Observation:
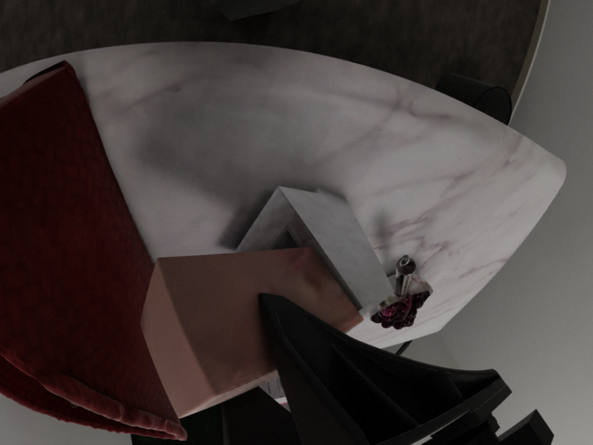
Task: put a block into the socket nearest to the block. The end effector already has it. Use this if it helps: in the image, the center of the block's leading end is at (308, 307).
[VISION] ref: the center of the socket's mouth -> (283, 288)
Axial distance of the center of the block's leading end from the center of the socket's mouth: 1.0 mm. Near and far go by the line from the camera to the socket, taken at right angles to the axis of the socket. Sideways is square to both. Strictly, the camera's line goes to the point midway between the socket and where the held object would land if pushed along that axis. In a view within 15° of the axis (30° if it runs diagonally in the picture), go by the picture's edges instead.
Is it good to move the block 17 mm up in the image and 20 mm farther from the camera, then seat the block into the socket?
Yes. It's already straight, so go ahead.

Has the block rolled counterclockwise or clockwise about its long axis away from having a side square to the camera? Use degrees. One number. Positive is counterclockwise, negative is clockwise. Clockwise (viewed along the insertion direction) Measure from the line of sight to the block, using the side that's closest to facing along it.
+17.1
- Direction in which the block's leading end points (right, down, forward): [0.66, 0.01, 0.75]
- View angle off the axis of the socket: 46.9°
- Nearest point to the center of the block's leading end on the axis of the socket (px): (282, 288)
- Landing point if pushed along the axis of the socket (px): (309, 307)
